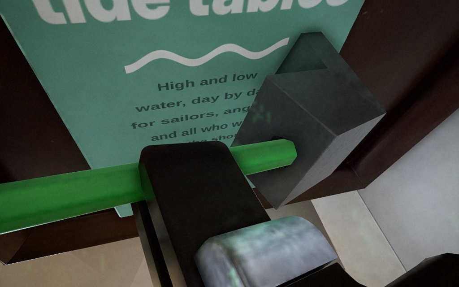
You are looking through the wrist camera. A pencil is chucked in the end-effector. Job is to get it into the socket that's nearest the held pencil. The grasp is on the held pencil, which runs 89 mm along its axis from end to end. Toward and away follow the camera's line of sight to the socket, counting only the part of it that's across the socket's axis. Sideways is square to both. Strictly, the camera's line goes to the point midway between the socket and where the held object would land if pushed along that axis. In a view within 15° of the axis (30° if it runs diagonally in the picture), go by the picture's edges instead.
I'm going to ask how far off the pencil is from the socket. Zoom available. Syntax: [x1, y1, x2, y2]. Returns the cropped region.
[210, 70, 370, 230]
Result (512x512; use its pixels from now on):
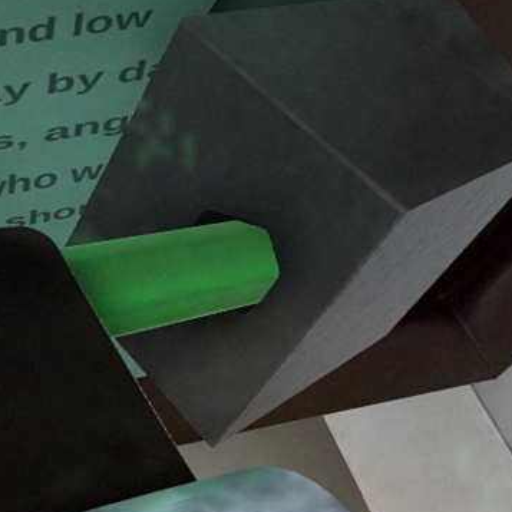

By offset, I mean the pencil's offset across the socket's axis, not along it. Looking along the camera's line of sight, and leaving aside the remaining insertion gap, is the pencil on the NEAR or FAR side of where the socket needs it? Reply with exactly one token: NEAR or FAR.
NEAR

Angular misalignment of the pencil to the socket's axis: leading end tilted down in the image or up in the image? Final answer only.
Down

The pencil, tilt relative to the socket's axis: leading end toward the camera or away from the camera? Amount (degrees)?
Toward, 5 degrees

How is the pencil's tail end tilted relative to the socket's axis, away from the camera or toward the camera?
Away
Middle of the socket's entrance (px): (225, 261)
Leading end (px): (247, 261)
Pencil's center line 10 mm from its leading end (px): (178, 275)
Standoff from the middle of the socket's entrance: 6 mm
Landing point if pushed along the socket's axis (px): (276, 248)
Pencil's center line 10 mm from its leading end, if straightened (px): (188, 287)
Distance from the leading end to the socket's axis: 7 mm
